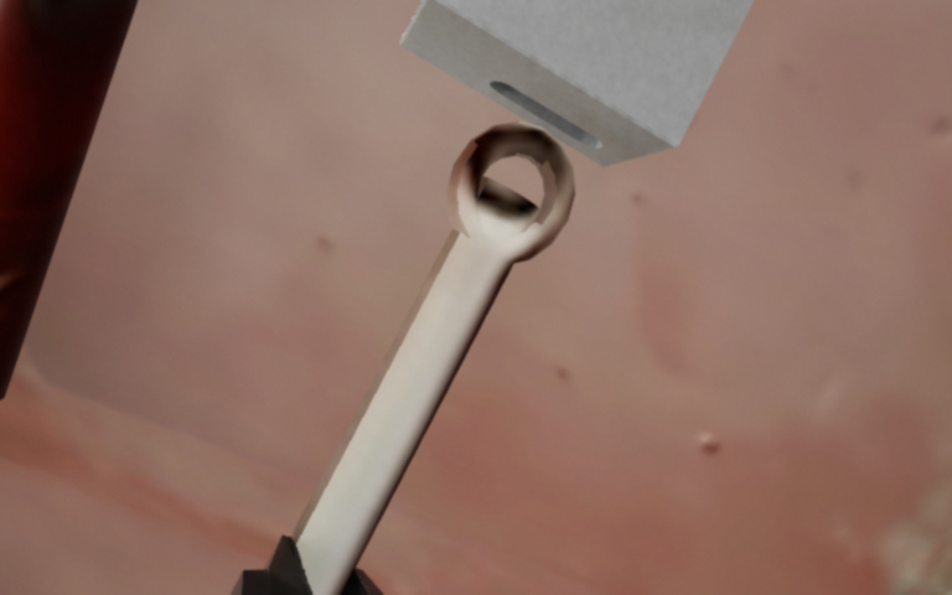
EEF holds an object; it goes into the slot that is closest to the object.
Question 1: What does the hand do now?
Move the object 20.3 mm away from the camera. Then guide it straight in.
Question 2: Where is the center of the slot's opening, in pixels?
(546, 115)
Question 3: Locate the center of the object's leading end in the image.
(544, 128)
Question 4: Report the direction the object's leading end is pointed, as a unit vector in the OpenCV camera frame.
[0.47, -0.88, 0.05]
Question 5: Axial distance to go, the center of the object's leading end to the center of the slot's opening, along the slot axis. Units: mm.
8.2 mm
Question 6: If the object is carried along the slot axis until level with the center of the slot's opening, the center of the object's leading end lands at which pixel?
(563, 93)
